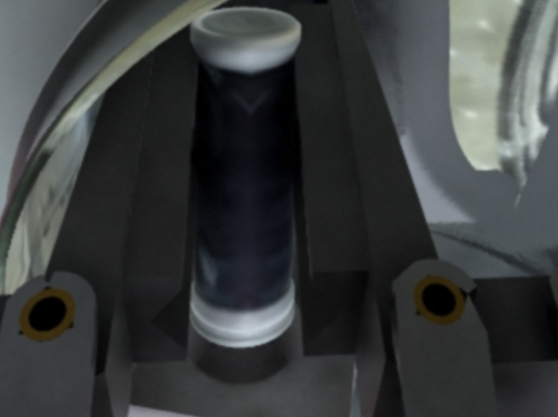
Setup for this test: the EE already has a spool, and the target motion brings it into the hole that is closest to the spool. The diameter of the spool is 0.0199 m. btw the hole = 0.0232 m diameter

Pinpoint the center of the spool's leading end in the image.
(242, 312)
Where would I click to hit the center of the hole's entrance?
(242, 325)
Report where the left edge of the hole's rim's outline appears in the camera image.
(182, 327)
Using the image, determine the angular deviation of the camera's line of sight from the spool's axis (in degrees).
52 degrees
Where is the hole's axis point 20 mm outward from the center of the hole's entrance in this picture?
(243, 253)
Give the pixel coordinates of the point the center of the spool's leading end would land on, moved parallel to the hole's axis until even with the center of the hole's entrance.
(242, 325)
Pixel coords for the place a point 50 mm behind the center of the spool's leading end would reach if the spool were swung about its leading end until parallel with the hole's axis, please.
(244, 106)
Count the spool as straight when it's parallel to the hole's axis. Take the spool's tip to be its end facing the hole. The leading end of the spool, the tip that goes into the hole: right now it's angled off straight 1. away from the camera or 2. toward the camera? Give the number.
2
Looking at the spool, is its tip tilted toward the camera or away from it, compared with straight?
toward
